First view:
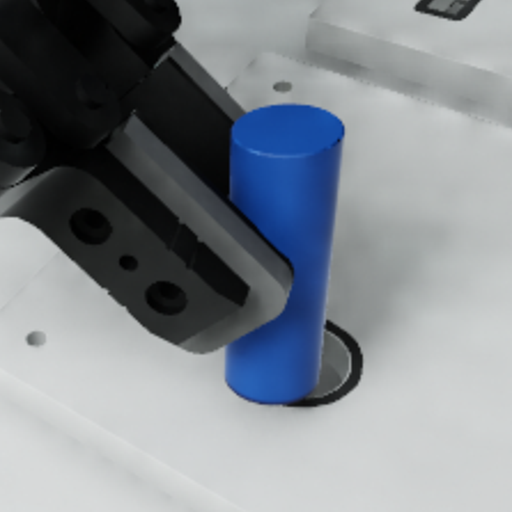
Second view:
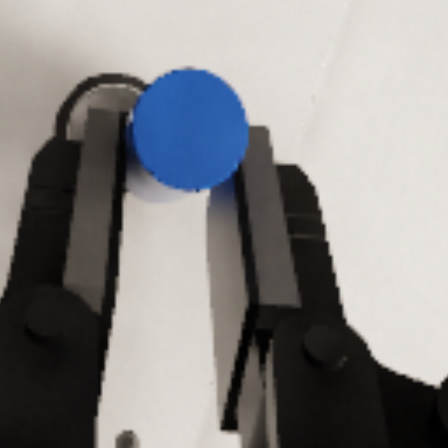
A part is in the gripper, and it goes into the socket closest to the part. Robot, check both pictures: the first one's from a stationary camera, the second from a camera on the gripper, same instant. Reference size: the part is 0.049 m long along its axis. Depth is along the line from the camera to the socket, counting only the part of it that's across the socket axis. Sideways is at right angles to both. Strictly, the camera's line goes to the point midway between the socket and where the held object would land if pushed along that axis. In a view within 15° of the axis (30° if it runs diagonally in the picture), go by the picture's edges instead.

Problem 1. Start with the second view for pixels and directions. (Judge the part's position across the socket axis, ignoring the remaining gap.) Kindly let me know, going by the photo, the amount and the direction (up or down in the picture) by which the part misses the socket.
Down, 7 mm
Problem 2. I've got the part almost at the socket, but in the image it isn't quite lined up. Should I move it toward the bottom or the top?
top
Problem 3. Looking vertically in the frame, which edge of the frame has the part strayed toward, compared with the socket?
The bottom edge
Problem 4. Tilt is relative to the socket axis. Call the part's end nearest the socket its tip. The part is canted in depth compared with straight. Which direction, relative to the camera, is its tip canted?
Away from the camera
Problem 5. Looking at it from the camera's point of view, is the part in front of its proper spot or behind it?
behind
